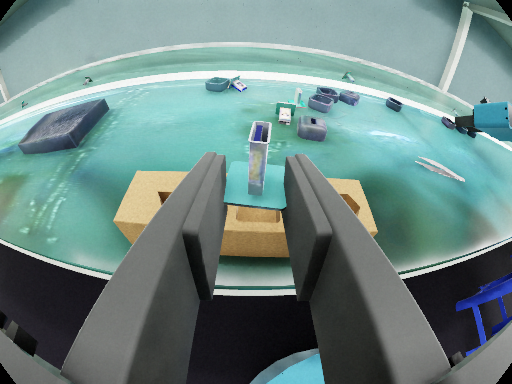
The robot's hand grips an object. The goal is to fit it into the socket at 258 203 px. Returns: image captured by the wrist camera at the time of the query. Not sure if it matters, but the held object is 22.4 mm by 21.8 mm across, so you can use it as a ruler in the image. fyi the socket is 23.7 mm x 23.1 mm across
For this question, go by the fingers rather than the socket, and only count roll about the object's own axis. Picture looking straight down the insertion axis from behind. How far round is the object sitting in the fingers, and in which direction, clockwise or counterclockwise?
6° clockwise

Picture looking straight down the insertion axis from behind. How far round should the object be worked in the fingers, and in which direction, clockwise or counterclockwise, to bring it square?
6° counterclockwise

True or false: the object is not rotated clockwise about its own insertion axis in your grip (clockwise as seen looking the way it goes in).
False

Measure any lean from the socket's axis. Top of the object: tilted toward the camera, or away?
Away

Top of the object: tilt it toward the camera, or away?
Toward

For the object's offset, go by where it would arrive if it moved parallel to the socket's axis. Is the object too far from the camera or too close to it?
Too close to the camera, by 19.2 mm.

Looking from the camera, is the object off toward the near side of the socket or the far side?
Near side

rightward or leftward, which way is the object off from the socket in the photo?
leftward

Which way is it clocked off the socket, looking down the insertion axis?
Clockwise

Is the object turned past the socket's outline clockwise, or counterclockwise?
clockwise
